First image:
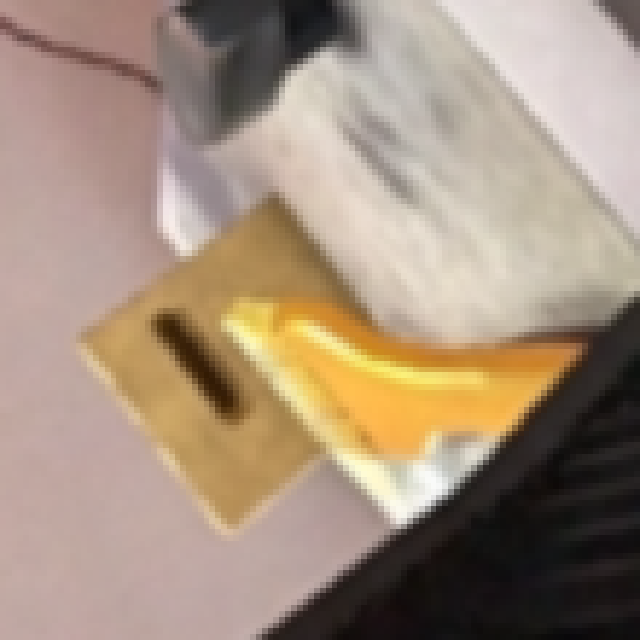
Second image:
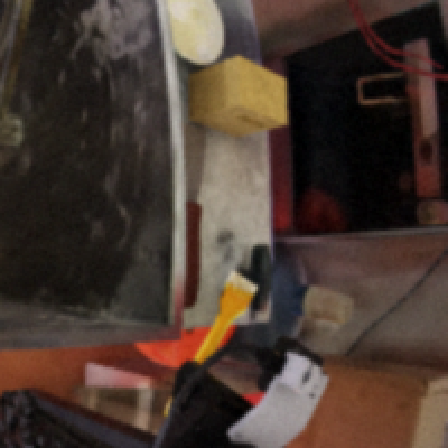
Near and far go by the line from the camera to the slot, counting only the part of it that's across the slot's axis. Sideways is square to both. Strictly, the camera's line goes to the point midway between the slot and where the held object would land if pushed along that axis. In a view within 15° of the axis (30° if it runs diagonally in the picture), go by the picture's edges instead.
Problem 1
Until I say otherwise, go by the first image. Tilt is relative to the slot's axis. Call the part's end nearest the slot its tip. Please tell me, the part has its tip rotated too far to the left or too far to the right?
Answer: Too far to the left.
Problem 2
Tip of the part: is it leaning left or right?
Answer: Left.
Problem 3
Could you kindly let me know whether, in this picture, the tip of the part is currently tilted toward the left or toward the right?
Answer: The tip is tilted toward the left.
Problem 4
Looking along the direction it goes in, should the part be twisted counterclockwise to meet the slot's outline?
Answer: No.
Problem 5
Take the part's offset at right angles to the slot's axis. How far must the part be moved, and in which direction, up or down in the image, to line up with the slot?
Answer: 3 mm up
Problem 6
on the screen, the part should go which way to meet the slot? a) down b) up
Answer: b
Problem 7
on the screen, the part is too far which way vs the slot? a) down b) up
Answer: a
